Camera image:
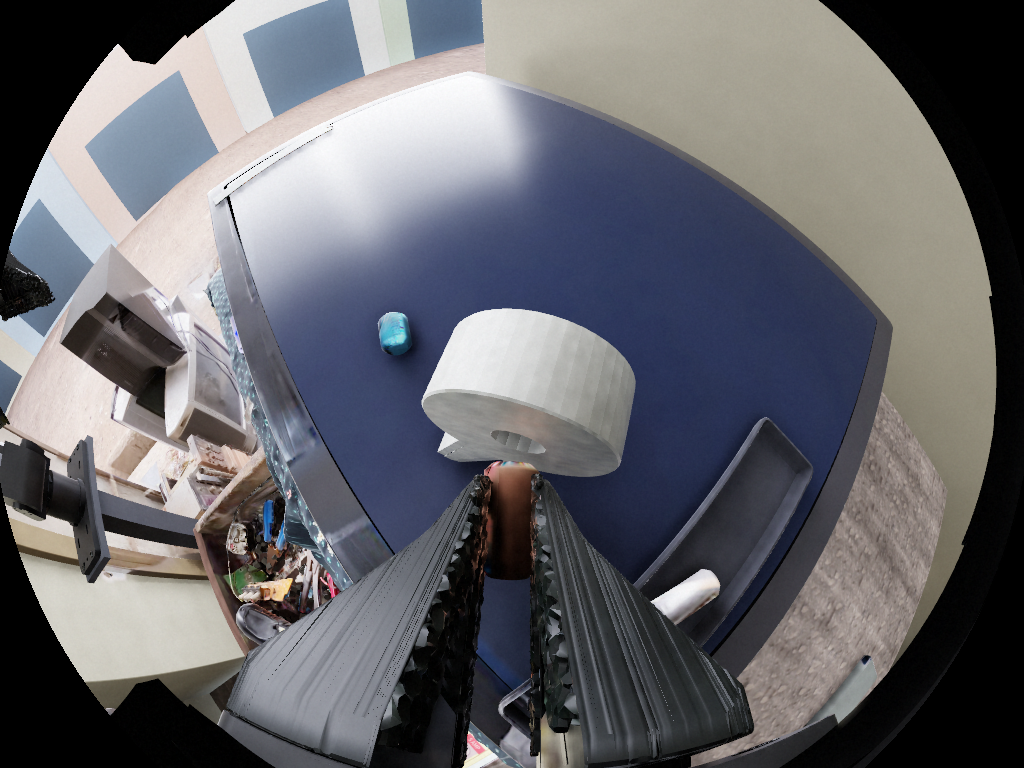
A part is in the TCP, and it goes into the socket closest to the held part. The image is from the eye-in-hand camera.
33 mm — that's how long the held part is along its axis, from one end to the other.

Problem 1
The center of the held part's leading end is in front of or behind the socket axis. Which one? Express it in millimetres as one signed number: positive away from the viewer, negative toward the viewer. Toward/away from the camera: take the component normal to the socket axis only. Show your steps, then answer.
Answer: Leading end at (512, 464), socket at (517, 442)
Gap along the axis ≈ 7.2 mm
Pushed straight in, it lands at (519, 441)
Its miss has a component of 1.5 px toward the viewer
Scale that way ≈ 0.91 px/mm
Offset = 1.5 / 0.91 = 1.6 mm
=> -1.6

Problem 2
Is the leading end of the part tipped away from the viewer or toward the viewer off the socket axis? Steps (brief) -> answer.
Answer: If it were straight, the part would be seen about 78° from end-on
It's seen about 81° from end-on
Its back end leans 81 - 78 = 3° away from the viewer, so its leading end points toward the viewer
=> toward

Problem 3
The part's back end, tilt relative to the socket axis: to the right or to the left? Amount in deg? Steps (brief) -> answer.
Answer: Leading end at (512, 464)
30 mm back along its center line: (507, 567)
If it were straight, that would be at (479, 562)
The difference has a component of 28.8 px to the right
At about 3.6 px/mm, that's 28.8 / 3.6 = 8.0 mm
Its back end leans asin(8.0 / 30) = 15° that way, so its leading end points to the left
=> 15 degrees right

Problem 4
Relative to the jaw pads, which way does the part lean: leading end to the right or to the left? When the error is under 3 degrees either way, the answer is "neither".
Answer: neither

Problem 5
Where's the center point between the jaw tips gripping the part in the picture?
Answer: (511, 493)

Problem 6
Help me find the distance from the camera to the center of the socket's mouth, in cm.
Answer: 10.9 cm

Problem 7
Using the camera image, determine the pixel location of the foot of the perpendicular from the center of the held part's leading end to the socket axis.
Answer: (510, 464)

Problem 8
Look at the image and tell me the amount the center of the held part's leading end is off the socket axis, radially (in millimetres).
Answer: 1.7
